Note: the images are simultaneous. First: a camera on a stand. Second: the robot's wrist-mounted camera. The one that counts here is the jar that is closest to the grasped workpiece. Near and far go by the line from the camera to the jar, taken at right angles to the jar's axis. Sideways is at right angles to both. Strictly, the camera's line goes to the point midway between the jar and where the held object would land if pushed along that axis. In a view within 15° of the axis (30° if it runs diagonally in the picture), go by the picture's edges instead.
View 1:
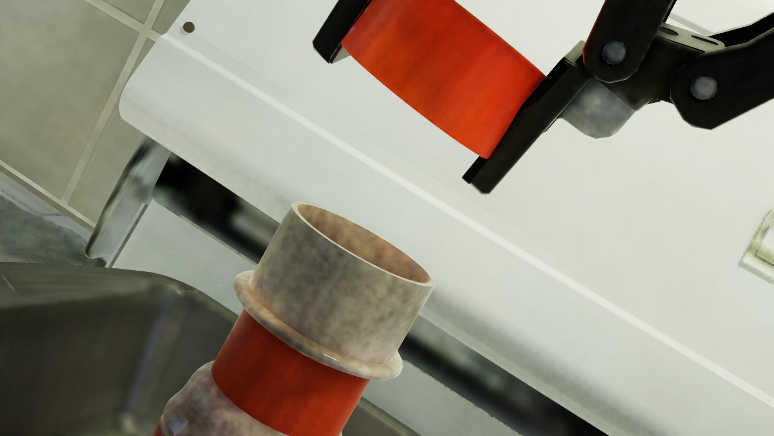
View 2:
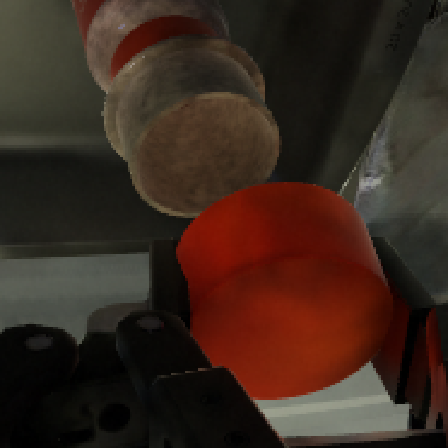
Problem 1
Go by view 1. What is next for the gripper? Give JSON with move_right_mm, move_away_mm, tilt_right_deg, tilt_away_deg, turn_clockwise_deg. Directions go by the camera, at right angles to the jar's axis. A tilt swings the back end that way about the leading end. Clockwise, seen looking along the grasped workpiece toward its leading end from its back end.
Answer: {"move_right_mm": 5.3, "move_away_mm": -3.6, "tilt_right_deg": -9, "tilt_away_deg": 2, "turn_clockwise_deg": 0}
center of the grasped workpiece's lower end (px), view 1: (415, 101)
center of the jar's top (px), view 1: (364, 241)
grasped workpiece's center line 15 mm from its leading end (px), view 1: (455, 49)
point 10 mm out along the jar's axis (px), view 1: (385, 204)
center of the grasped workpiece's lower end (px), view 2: (272, 259)
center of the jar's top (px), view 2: (207, 158)
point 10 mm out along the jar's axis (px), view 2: (218, 184)
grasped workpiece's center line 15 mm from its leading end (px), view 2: (284, 310)
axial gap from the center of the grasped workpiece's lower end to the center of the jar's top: 33.9 mm
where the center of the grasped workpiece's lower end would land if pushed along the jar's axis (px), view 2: (228, 165)
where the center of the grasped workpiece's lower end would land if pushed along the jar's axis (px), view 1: (346, 228)
